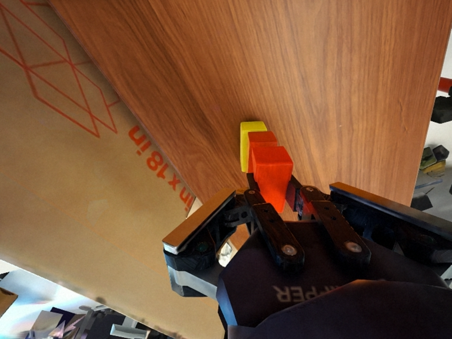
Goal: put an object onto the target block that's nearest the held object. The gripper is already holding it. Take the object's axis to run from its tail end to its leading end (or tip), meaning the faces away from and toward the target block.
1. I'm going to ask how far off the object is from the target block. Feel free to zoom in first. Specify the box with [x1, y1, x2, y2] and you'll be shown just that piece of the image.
[210, 110, 320, 220]
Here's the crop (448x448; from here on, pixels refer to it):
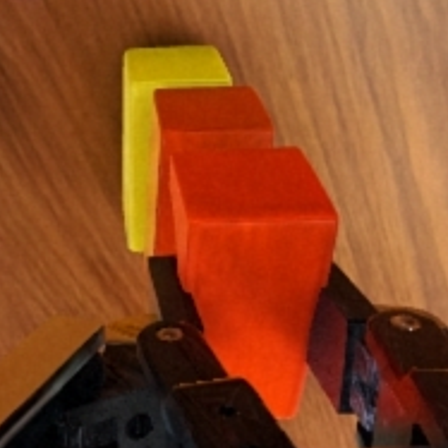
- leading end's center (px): (223, 251)
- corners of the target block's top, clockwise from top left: (159, 129), (277, 126), (248, 311), (150, 313)
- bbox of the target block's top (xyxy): [150, 126, 277, 313]
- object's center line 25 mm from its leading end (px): (244, 319)
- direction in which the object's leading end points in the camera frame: [0.00, -0.59, 0.81]
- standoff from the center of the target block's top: 15.9 mm
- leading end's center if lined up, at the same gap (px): (217, 264)
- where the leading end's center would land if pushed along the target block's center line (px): (213, 216)
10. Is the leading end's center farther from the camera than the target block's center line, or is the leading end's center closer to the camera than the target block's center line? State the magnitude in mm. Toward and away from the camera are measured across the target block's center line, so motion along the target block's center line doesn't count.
closer, 3.4 mm
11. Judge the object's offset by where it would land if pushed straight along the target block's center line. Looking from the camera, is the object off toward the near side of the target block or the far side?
Near side
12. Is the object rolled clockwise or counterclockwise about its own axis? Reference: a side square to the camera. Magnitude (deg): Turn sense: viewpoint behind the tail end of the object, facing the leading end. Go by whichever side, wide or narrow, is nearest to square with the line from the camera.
clockwise, 17°
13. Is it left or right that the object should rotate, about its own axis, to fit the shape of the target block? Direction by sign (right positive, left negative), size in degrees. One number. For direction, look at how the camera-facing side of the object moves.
1
